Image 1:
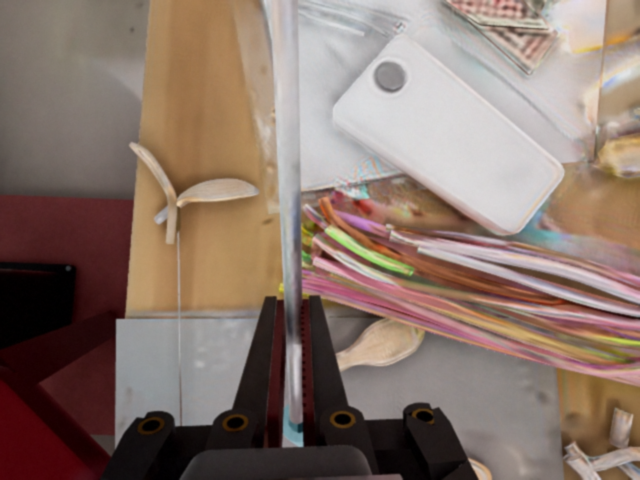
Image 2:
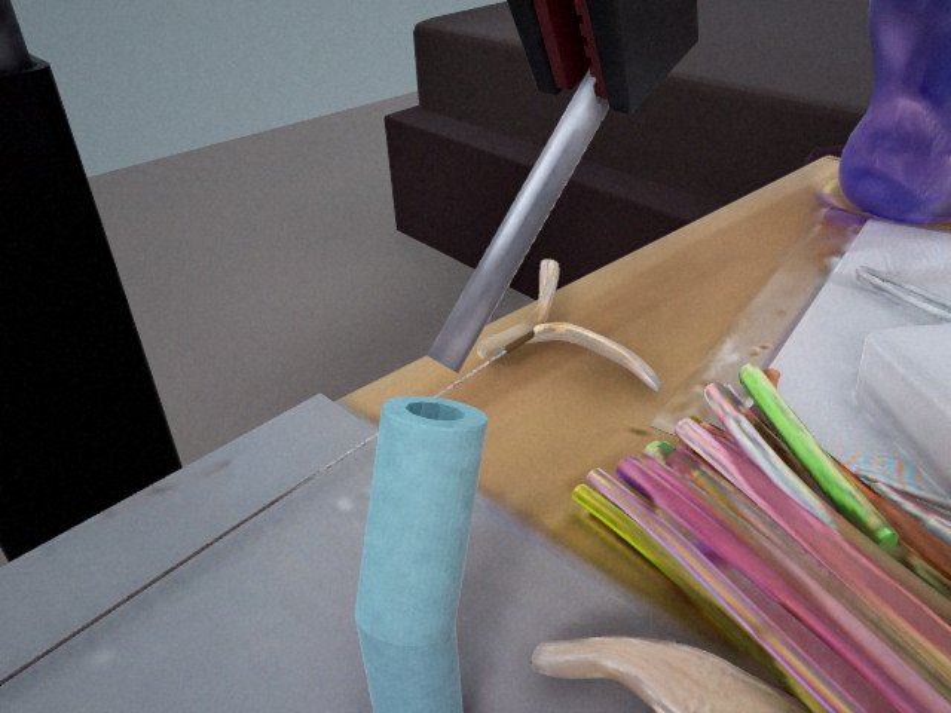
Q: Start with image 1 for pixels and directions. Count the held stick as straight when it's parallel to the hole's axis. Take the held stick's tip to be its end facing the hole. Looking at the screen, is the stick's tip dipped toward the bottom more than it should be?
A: Yes

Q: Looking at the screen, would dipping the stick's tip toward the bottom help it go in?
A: No

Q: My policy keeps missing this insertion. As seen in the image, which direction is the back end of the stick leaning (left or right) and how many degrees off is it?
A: Right, 8 degrees
